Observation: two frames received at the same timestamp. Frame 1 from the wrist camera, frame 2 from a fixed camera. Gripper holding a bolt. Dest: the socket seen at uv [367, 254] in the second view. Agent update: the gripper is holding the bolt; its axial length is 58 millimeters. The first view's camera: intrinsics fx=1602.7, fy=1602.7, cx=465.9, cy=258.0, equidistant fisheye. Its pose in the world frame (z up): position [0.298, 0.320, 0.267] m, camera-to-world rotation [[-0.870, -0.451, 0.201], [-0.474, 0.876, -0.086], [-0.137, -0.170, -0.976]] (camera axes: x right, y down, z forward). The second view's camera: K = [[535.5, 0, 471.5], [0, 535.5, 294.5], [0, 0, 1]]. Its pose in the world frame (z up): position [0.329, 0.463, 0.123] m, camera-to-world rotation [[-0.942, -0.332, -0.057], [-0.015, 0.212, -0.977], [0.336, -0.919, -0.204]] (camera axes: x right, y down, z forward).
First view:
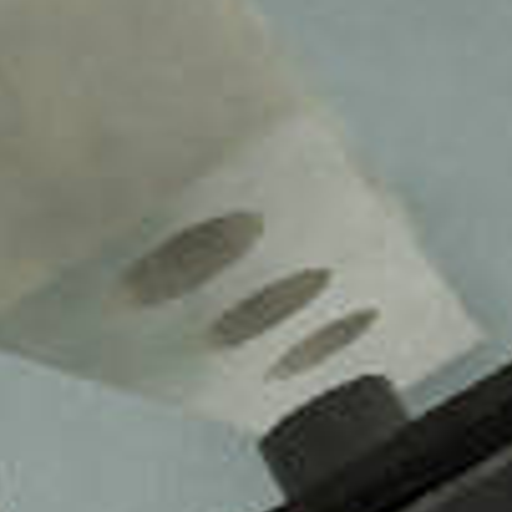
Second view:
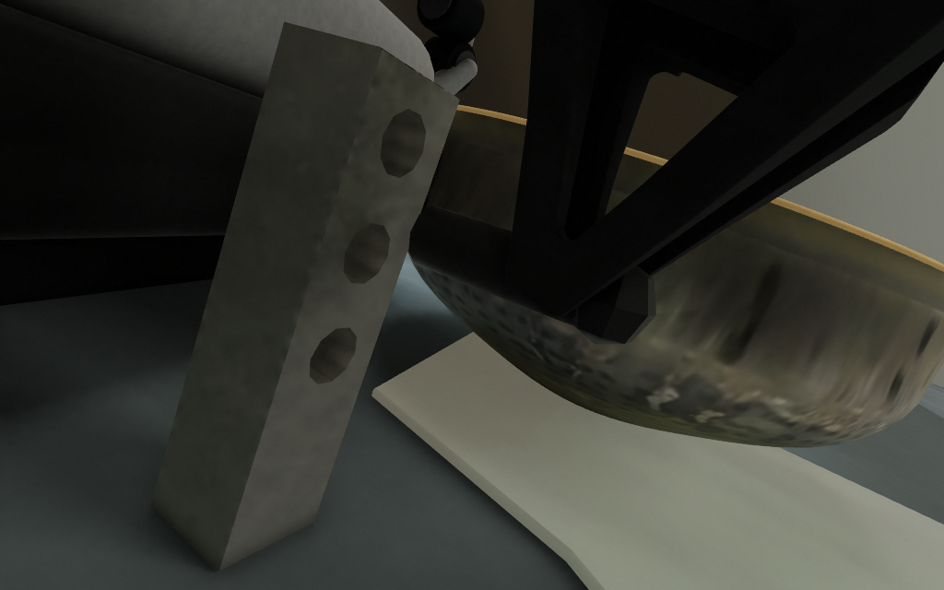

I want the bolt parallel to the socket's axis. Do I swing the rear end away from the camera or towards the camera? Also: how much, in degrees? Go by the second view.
1° away
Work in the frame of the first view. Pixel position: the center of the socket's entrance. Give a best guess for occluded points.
[265, 311]
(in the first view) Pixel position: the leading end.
[321, 415]
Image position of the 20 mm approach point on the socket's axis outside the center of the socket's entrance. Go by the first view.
[355, 462]
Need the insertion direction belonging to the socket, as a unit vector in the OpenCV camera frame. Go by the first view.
[-0.52, -0.82, 0.22]
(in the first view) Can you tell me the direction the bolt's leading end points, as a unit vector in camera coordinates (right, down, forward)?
[-0.51, -0.82, 0.28]
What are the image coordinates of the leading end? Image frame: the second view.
[428, 235]
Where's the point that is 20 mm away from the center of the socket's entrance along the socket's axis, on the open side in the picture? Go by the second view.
[425, 282]
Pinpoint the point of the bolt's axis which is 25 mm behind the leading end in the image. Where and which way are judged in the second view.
[513, 266]
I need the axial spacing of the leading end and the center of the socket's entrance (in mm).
16
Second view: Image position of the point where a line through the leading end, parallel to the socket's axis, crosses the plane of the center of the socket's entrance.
[382, 215]
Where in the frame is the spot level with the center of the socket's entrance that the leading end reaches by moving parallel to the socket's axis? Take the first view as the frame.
[247, 290]
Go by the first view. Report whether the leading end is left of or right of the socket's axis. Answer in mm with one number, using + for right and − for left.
-1
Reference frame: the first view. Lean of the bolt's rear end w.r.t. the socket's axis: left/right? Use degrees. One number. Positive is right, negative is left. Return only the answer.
-1
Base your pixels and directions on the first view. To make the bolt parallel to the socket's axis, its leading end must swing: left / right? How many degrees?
1° left
